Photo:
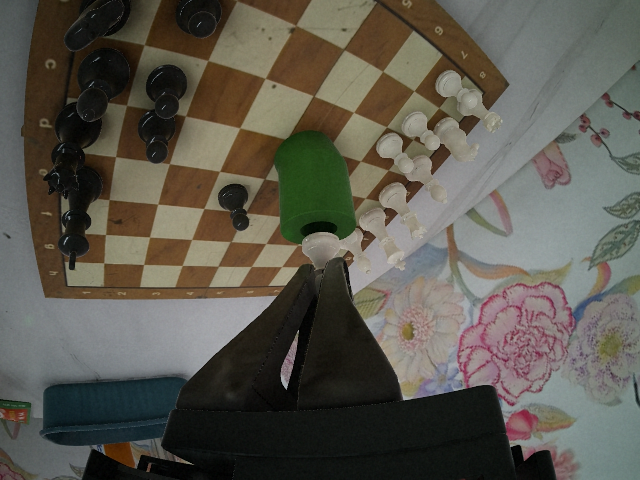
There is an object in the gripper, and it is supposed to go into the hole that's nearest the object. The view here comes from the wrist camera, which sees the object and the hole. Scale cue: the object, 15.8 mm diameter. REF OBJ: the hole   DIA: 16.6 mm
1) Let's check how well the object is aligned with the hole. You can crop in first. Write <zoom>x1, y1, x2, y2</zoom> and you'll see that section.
<zoom>280, 190, 380, 290</zoom>
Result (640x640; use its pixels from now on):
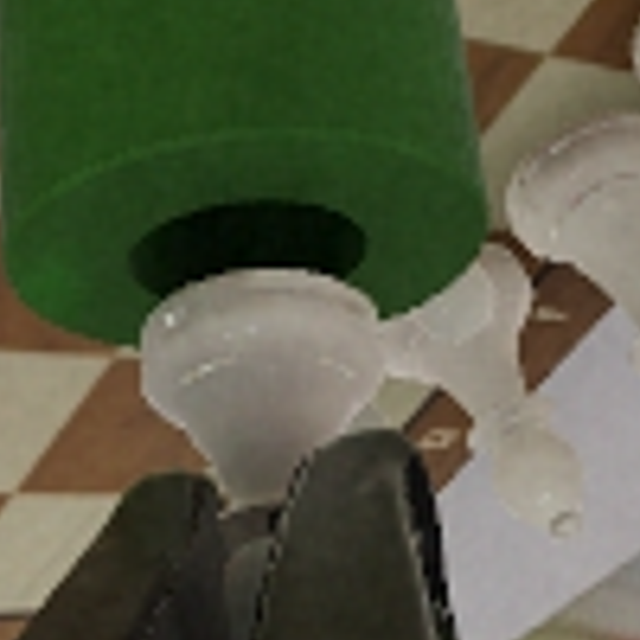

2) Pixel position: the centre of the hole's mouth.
(247, 256)

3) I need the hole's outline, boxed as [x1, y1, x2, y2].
[127, 200, 367, 307]

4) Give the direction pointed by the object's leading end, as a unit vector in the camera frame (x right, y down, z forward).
[-0.07, -0.86, 0.50]

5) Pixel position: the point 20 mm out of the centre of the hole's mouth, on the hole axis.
(275, 531)

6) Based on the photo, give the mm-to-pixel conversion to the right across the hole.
14.5

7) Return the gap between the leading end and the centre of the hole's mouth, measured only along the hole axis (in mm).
7.3 mm

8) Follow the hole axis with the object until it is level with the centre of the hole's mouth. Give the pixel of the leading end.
(250, 229)

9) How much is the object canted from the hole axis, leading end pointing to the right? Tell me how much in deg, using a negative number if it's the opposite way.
1.0

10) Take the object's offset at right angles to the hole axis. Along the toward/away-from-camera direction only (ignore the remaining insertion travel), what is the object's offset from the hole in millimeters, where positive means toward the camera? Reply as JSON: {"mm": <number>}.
{"mm": 4.2}

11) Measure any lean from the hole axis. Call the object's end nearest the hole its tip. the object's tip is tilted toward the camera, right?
no
